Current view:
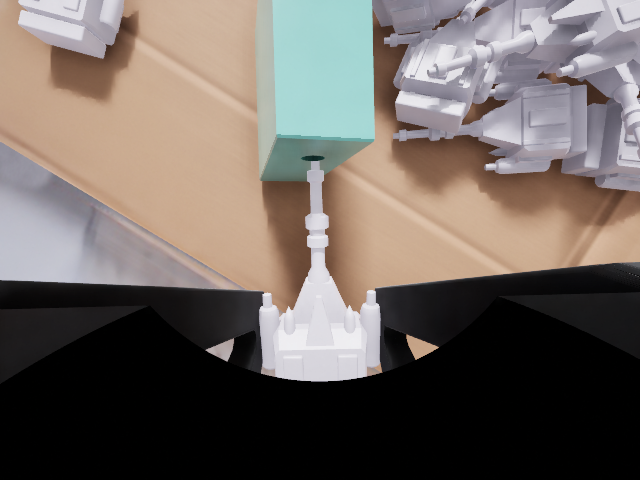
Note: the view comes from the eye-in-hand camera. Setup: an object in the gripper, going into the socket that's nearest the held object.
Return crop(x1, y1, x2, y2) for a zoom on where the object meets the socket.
crop(210, 100, 390, 280)
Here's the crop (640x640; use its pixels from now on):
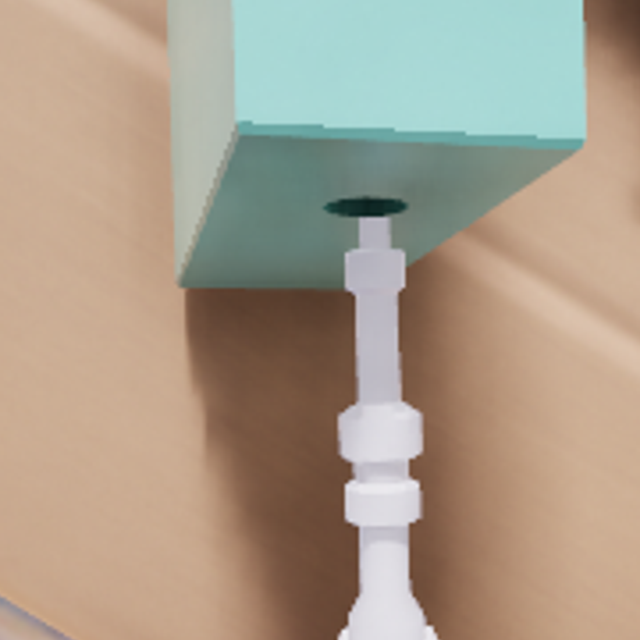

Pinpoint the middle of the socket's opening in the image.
(366, 207)

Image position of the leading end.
(373, 217)

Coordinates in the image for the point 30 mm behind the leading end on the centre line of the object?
(385, 609)

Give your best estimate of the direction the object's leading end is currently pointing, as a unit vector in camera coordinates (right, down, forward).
[-0.03, -0.98, -0.22]

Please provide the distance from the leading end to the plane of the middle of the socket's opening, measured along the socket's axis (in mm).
2.0 mm

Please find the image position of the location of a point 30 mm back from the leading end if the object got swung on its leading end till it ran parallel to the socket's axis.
(384, 626)

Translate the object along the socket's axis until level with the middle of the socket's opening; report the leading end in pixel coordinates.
(373, 189)

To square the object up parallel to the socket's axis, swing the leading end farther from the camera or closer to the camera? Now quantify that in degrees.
farther, 10.6°

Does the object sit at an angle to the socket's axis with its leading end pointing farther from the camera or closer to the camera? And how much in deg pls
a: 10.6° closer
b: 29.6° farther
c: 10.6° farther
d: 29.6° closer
a

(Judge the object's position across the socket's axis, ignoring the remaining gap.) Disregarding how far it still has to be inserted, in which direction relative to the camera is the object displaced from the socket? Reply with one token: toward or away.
toward

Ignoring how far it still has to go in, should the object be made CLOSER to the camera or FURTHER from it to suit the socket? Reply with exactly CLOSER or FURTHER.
FURTHER
